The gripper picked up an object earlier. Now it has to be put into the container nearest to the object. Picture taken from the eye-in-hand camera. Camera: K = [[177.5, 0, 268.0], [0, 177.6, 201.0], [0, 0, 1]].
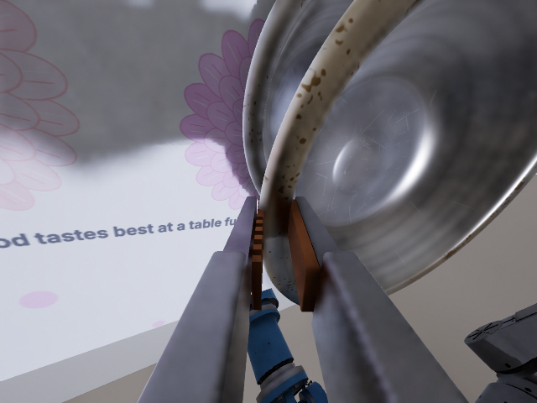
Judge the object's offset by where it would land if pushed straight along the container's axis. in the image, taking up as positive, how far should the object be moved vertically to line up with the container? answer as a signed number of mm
+25.5 mm

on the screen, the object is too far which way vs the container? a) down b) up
a

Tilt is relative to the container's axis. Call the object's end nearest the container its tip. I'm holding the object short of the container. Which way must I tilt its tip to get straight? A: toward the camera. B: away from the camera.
A

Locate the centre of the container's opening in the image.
[361, 126]

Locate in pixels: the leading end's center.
[360, 165]

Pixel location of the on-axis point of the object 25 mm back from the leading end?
[389, 178]

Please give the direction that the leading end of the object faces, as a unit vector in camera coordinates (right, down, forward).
[-0.31, -0.49, 0.81]

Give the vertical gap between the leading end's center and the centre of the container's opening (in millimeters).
15.3 mm

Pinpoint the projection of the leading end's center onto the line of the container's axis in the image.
[379, 130]

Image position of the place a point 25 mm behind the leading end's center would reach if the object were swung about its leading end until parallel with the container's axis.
[392, 178]

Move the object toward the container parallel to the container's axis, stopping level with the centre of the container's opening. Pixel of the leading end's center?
[345, 159]
